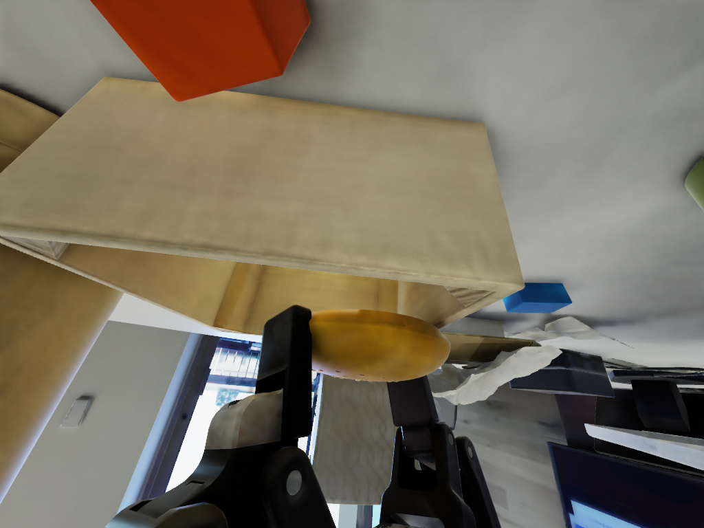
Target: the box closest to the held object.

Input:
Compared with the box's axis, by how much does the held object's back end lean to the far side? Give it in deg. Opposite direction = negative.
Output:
0
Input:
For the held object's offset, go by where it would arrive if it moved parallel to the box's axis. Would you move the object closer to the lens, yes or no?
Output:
No
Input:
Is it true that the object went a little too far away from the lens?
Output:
No
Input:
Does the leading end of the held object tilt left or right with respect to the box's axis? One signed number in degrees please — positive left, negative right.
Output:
+1
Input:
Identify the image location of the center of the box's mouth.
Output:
[293, 320]
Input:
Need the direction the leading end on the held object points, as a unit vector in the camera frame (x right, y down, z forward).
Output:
[0.08, -0.89, 0.46]
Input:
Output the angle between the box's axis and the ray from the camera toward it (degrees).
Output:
79
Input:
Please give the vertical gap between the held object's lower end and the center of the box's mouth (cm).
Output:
0.19
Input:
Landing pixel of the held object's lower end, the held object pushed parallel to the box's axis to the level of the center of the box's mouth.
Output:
[364, 325]
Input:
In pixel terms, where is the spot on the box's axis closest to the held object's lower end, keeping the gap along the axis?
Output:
[292, 324]
